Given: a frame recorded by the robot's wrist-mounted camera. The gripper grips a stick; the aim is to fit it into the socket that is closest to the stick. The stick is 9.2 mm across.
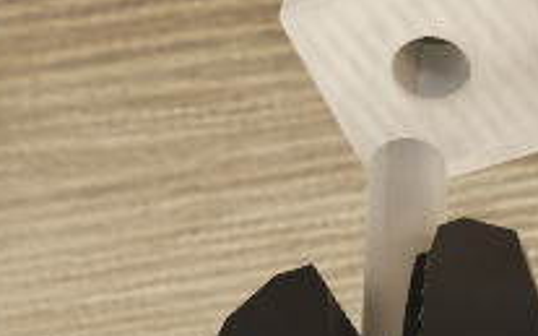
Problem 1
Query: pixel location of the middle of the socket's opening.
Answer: [430, 71]

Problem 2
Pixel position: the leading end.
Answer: [407, 167]

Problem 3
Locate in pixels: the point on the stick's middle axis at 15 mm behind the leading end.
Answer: [406, 250]

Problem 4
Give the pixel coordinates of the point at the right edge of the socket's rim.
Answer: [469, 76]

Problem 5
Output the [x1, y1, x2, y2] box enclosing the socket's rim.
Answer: [392, 39, 468, 103]

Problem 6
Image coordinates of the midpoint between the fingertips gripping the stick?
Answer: [409, 314]

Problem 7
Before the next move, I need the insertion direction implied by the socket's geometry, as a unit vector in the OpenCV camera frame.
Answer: [0.07, -0.64, 0.77]

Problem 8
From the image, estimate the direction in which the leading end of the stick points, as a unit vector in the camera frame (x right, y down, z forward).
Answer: [0.00, -0.64, 0.77]

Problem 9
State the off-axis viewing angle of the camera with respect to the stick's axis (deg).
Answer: 38

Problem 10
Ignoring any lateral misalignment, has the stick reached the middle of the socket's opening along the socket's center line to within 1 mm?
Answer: no

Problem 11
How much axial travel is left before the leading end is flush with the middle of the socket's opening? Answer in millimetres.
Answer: 15 mm

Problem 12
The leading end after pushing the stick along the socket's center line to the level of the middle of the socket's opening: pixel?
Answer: [416, 90]

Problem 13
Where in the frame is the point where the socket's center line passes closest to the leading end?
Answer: [422, 147]

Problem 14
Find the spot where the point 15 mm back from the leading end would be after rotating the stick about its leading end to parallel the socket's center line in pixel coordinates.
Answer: [397, 250]

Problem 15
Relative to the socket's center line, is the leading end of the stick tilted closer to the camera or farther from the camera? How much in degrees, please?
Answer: 1 degree farther

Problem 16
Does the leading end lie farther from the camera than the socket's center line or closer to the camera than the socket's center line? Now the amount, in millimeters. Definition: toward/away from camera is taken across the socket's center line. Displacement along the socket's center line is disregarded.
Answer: 3 mm farther

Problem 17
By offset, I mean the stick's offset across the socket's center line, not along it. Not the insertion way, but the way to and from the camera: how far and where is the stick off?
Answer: 3 mm too far from the camera

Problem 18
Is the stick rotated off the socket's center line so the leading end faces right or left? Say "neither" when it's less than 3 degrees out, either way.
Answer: left

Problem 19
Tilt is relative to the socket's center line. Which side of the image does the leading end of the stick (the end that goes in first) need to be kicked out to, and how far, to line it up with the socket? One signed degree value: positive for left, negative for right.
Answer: -4°
